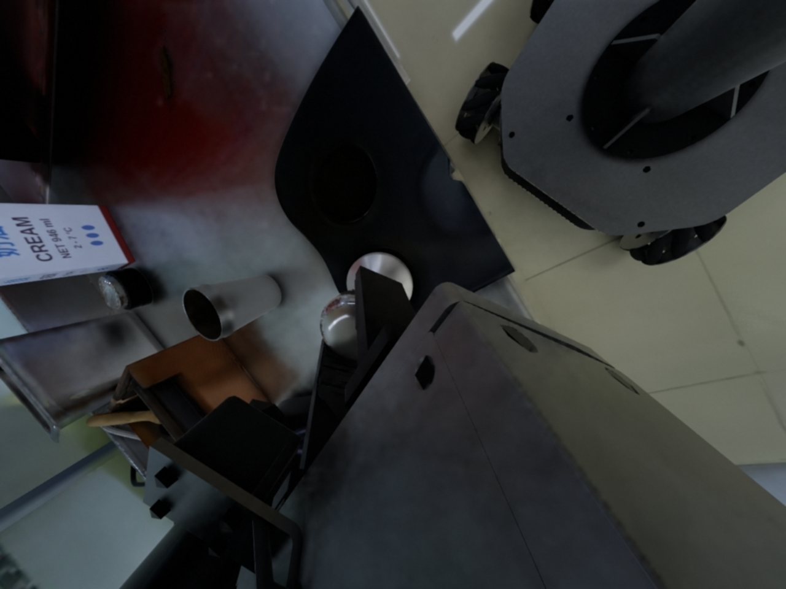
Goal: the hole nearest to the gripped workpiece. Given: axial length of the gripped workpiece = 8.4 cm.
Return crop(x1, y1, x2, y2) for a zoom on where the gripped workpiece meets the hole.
crop(230, 140, 450, 360)
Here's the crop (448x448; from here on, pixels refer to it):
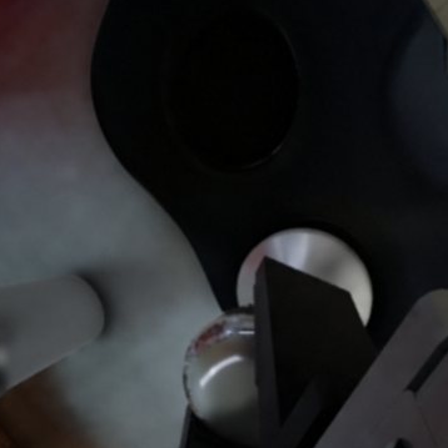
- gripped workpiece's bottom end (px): (305, 294)
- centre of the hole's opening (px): (313, 289)
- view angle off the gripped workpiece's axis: 22°
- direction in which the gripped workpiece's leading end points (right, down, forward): [0.14, -0.37, 0.92]
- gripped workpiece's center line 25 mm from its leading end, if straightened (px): (278, 312)
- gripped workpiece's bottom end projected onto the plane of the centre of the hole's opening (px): (313, 288)
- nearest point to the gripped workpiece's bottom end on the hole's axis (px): (305, 295)
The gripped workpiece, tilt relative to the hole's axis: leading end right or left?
left
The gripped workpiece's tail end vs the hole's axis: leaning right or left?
right
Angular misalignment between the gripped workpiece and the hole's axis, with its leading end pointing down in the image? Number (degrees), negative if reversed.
-2
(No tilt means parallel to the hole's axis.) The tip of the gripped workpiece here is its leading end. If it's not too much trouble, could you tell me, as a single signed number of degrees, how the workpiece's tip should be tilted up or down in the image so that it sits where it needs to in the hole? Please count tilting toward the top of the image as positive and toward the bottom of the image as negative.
-2°
